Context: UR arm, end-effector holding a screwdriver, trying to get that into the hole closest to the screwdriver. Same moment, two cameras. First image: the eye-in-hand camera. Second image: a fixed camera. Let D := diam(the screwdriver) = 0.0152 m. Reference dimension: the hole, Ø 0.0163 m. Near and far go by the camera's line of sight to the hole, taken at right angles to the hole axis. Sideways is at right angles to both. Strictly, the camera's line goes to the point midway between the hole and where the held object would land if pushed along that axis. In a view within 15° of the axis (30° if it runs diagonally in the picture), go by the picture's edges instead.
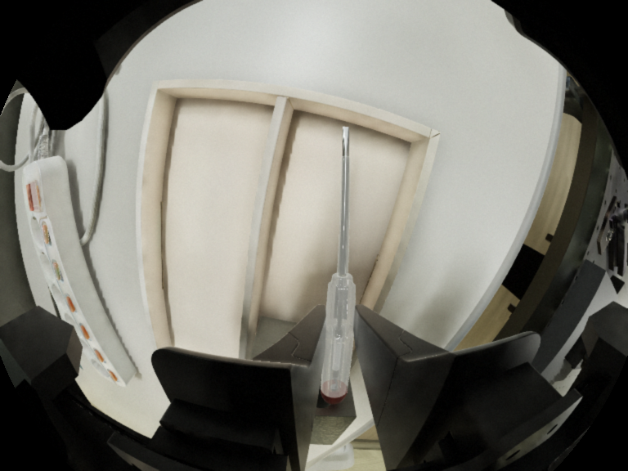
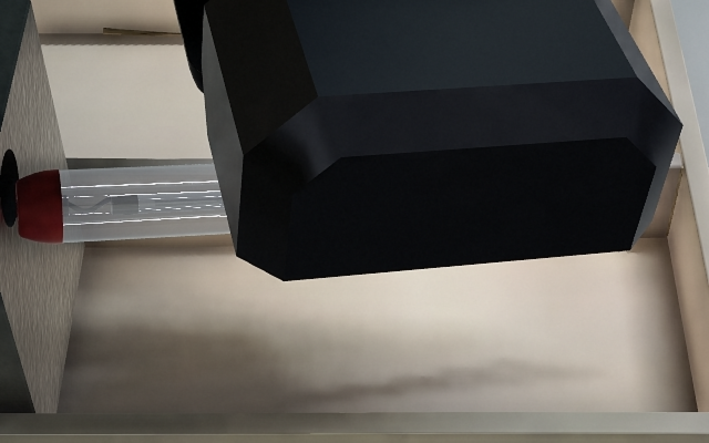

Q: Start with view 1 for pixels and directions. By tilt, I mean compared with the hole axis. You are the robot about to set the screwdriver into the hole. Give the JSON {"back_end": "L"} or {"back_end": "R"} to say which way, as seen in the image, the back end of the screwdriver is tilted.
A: {"back_end": "L"}
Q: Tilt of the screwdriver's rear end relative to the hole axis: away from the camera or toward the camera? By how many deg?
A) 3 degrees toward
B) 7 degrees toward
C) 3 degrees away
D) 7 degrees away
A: C
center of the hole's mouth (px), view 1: (319, 396)
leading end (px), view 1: (333, 397)
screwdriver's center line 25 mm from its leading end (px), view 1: (336, 368)
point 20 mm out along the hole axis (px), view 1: (328, 378)
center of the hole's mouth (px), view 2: (9, 188)
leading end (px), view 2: (17, 208)
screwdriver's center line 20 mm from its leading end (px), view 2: (116, 203)
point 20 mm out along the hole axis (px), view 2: (106, 187)
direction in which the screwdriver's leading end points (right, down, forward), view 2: [-0.97, 0.05, -0.24]
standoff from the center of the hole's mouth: 3.0 mm
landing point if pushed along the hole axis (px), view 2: (2, 208)
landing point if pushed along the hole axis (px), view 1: (331, 400)
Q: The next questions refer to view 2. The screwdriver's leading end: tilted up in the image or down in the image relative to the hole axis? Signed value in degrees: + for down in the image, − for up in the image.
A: +2
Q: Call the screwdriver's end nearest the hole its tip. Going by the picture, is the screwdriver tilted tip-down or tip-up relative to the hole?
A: tip-down
